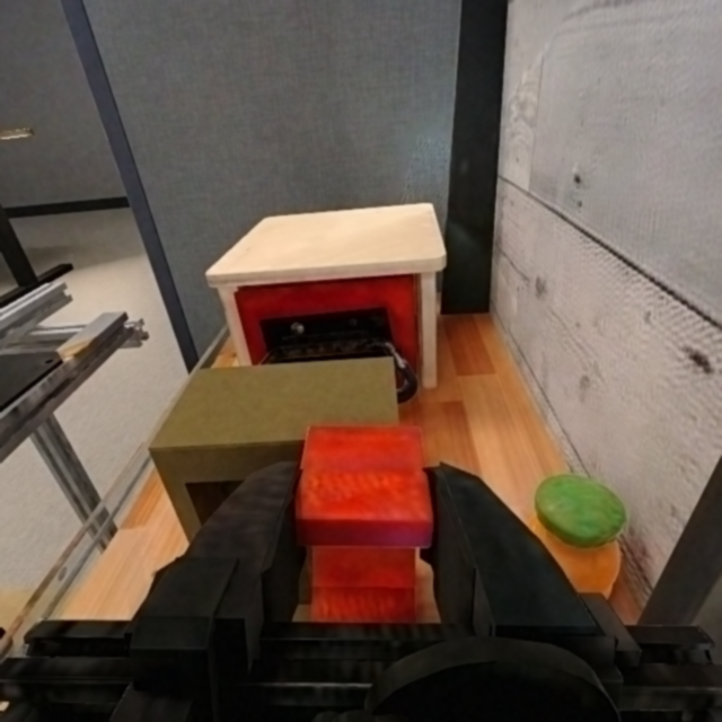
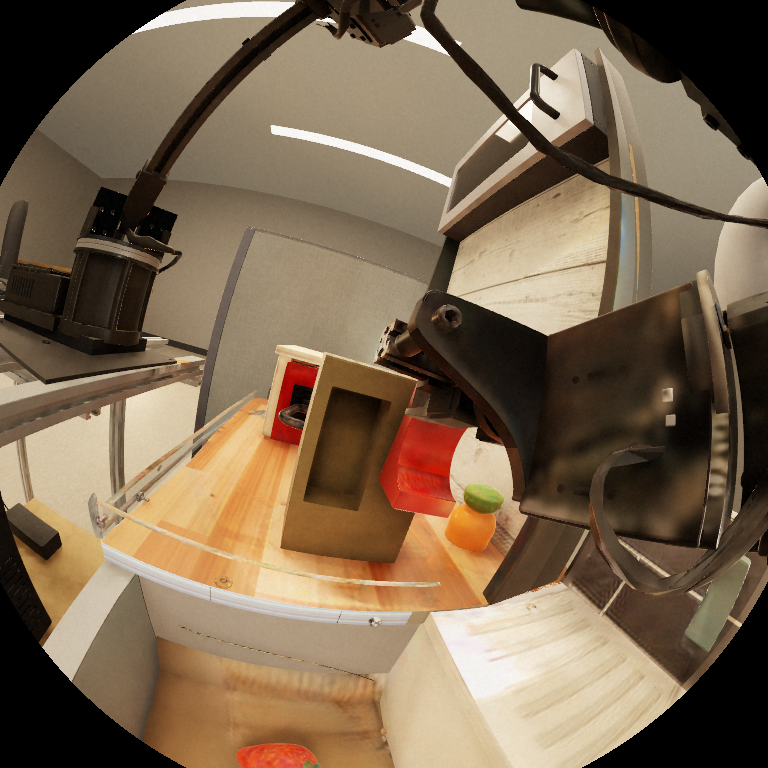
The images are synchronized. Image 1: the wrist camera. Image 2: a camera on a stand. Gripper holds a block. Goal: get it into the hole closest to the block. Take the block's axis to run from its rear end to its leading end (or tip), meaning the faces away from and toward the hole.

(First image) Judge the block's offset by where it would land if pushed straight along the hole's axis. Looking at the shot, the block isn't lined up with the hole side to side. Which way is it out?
Right

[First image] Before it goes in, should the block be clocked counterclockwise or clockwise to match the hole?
counterclockwise

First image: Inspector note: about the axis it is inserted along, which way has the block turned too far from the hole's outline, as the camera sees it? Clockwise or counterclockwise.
clockwise

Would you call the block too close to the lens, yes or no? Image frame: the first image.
Yes

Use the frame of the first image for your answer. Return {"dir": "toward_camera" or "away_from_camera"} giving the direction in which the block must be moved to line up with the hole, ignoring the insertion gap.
{"dir": "away_from_camera"}

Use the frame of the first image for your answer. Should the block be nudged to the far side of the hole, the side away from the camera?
Yes
